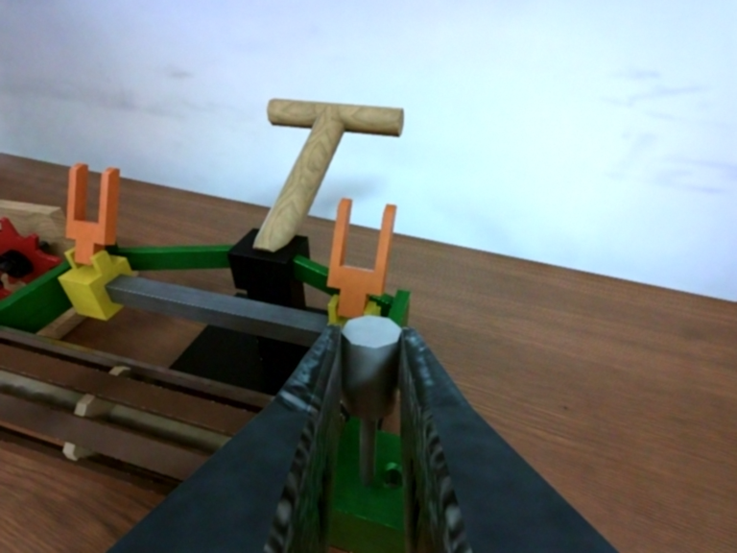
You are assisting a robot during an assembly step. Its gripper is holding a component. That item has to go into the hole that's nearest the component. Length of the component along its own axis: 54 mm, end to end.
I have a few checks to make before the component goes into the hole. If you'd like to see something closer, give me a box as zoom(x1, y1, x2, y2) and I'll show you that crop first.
zoom(300, 390, 460, 550)
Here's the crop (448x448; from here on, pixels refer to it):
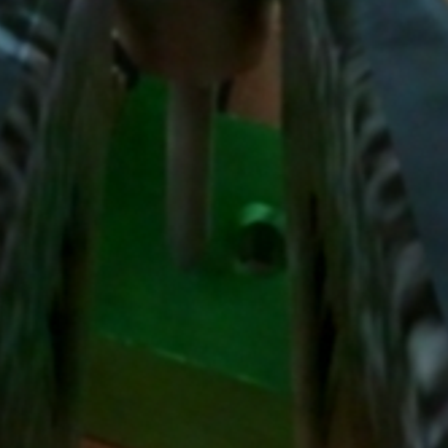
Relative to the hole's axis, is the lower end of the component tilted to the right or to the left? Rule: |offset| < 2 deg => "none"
none
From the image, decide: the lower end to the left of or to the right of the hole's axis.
left
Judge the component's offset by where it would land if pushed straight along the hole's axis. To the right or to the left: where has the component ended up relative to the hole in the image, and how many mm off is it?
To the left, 7.8 mm
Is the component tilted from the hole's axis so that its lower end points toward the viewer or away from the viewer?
toward
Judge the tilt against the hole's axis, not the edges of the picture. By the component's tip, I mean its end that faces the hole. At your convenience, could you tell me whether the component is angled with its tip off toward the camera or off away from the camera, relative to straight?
Toward
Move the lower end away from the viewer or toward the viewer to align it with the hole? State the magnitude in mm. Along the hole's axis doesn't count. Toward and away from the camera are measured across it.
away, 4.2 mm
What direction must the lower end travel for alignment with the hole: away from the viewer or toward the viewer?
away
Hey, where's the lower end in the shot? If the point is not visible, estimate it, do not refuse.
[186, 267]
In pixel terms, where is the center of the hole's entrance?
[260, 240]
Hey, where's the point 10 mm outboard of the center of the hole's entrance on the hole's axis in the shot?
[264, 192]
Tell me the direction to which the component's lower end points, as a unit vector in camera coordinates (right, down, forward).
[-0.02, 0.91, 0.41]
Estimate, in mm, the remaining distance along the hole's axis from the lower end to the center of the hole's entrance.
1.5 mm
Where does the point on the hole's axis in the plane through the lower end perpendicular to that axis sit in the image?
[260, 233]
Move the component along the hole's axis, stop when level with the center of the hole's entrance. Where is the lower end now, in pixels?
[186, 274]
